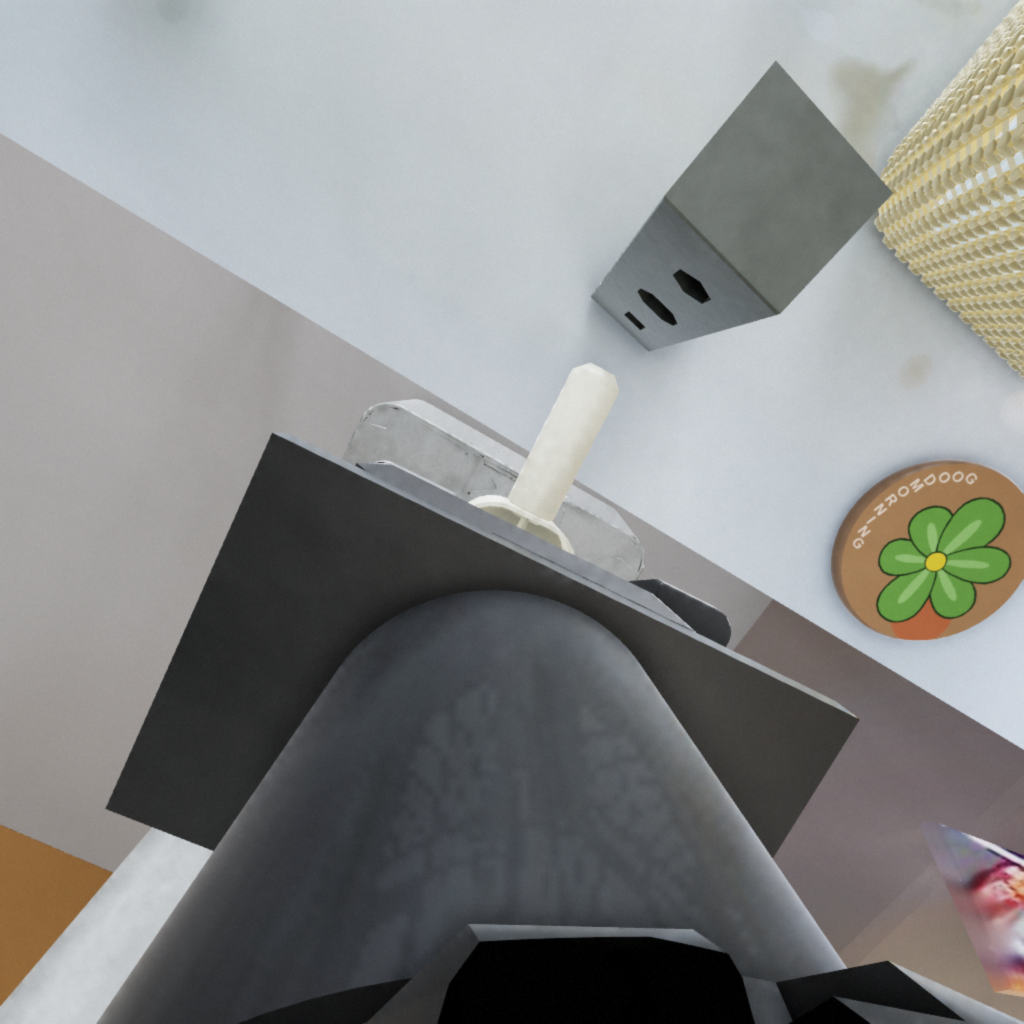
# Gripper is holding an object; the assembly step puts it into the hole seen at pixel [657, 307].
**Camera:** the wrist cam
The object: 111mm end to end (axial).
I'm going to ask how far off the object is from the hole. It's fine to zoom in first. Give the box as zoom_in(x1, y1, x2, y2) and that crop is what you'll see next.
zoom_in(440, 200, 780, 540)
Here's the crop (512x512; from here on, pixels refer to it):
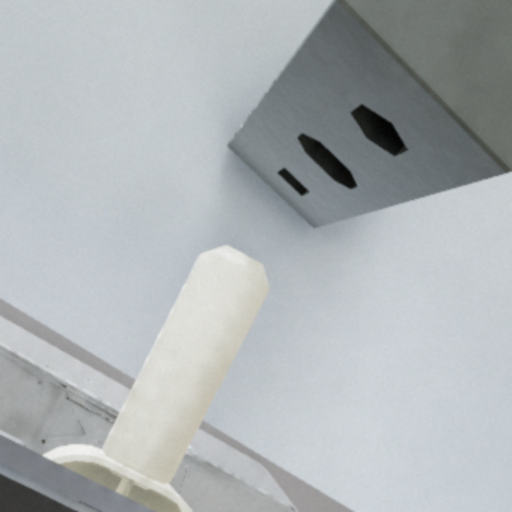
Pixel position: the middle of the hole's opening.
[327, 161]
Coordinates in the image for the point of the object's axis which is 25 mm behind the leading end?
[190, 358]
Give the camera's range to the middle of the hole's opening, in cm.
19.3 cm
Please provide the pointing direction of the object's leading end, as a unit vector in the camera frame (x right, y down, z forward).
[0.45, -0.89, -0.10]
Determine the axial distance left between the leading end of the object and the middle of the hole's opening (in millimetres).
30.7
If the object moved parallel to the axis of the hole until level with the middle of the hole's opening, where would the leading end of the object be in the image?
[340, 142]
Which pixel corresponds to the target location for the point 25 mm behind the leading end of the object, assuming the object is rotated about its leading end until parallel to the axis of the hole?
[167, 342]
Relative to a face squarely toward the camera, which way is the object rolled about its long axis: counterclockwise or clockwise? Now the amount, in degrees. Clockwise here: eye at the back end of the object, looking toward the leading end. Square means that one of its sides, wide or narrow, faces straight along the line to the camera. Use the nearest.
8.0° clockwise
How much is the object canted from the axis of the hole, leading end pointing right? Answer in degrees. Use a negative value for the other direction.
-14.4
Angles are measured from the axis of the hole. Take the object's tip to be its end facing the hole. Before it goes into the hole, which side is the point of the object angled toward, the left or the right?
It's angled toward the left.
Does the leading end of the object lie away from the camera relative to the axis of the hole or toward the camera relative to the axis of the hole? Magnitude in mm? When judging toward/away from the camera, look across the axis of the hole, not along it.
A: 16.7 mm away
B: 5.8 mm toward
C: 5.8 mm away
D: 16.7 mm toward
D
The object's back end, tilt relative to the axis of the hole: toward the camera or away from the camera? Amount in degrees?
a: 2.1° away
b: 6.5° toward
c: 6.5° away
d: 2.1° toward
b
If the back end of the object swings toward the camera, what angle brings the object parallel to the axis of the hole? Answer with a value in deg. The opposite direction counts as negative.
-6.5
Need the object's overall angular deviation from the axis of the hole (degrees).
15.7
